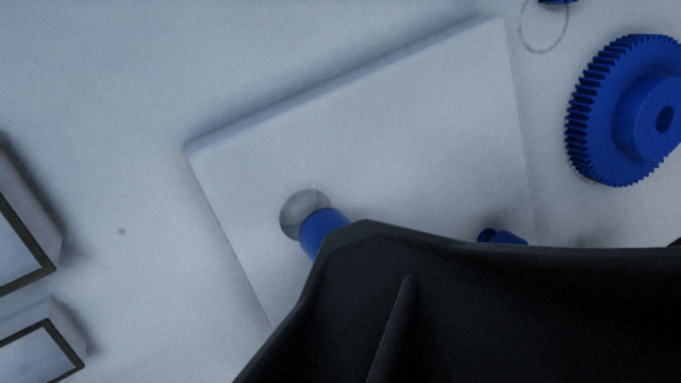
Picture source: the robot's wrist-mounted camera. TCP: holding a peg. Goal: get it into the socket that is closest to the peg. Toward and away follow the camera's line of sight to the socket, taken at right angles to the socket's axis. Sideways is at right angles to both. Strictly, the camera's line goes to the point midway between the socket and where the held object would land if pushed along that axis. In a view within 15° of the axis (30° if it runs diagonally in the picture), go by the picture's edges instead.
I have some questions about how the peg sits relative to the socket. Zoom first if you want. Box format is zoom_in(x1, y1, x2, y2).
zoom_in(260, 160, 390, 290)
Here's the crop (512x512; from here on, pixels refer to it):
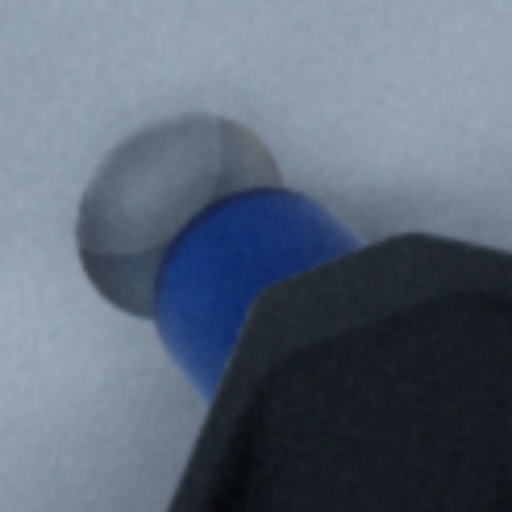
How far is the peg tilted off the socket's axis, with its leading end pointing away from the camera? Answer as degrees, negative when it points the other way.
3.1
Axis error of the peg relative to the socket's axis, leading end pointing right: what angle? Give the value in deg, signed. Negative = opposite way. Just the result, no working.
0.4
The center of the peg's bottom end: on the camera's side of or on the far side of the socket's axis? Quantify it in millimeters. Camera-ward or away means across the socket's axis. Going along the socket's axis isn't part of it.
far side, 4 mm
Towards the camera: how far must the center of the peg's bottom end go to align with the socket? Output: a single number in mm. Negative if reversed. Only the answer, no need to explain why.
4
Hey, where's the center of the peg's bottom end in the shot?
(253, 287)
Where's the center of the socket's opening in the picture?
(184, 219)
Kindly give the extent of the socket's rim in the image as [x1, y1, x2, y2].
[78, 116, 285, 320]
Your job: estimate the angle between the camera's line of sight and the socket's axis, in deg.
29.7°
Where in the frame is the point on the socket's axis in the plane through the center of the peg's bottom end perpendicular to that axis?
(222, 260)
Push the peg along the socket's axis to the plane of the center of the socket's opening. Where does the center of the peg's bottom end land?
(214, 246)
